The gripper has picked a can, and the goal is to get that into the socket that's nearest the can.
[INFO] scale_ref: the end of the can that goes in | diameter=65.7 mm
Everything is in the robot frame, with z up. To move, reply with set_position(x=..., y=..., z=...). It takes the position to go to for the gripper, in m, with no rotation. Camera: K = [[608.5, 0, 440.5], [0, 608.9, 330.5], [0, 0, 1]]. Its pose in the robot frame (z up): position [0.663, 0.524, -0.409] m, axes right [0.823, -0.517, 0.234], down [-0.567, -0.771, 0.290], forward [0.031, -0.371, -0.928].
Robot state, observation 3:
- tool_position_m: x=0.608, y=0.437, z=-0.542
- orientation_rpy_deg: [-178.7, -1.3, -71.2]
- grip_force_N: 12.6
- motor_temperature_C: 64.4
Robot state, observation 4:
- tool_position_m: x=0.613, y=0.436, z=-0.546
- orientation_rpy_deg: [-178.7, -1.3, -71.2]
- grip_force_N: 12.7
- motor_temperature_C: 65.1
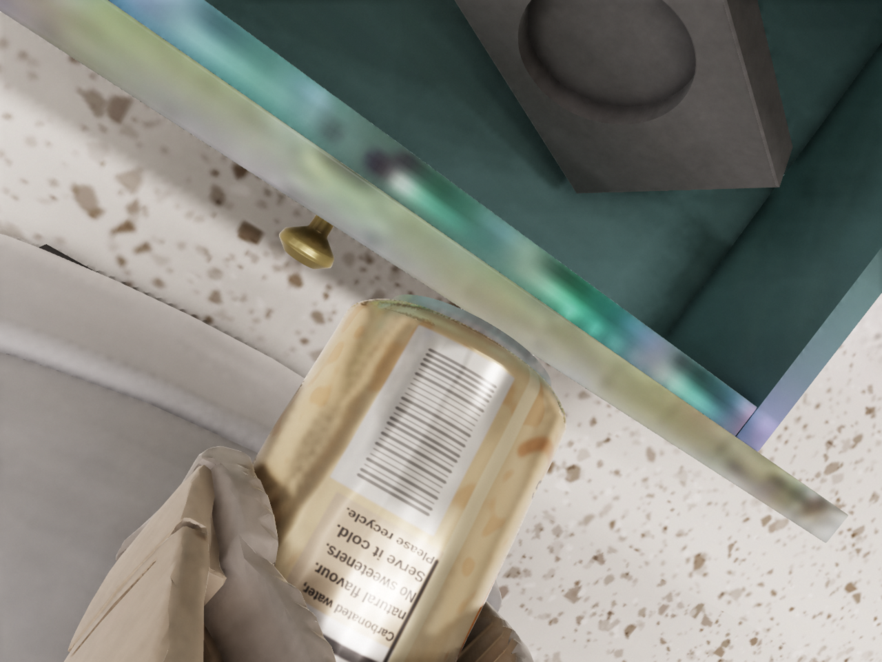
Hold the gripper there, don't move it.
set_position(x=0.613, y=0.436, z=-0.546)
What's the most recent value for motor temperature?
65.1 C
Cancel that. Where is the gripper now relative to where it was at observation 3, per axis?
x=0.005, y=-0.001, z=-0.004
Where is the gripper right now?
x=0.613, y=0.436, z=-0.546
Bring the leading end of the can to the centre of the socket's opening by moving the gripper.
set_position(x=0.722, y=0.466, z=-0.630)
